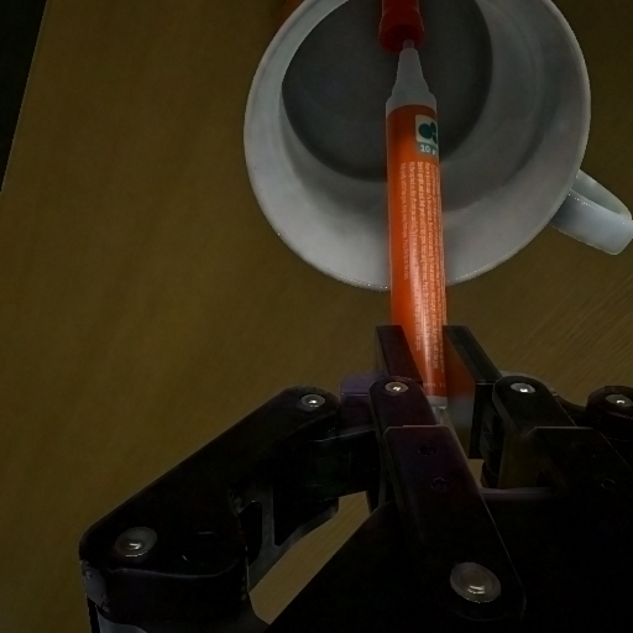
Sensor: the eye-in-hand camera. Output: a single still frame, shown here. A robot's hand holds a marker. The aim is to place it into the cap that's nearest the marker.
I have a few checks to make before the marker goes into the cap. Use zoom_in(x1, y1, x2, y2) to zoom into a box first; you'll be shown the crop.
zoom_in(330, 10, 460, 140)
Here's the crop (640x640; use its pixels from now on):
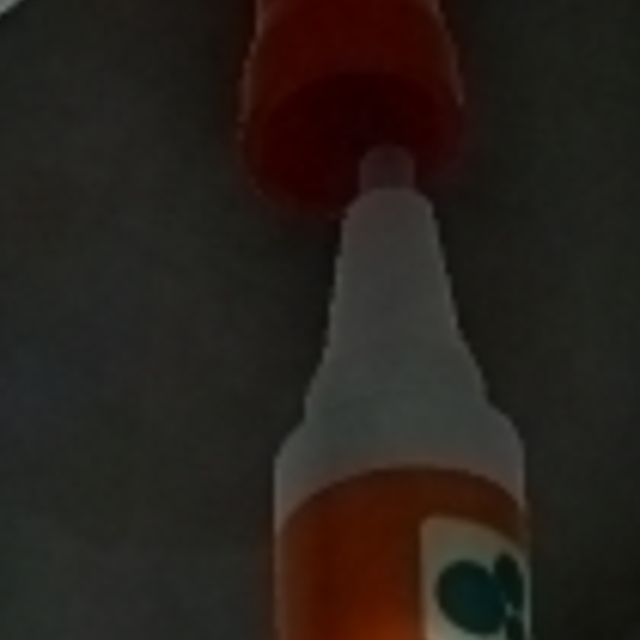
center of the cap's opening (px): (351, 140)
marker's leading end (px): (385, 154)
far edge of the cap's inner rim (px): (354, 203)
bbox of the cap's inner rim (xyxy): [258, 71, 445, 204]
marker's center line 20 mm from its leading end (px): (394, 404)
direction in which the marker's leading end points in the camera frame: [0.01, -0.97, 0.25]
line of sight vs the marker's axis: 50.3 degrees
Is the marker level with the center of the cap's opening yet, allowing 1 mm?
yes
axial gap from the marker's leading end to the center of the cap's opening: 0.1 mm
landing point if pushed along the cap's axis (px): (385, 153)
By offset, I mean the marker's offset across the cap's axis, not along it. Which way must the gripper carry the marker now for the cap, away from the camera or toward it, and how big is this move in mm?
Toward the camera, 1.7 mm.
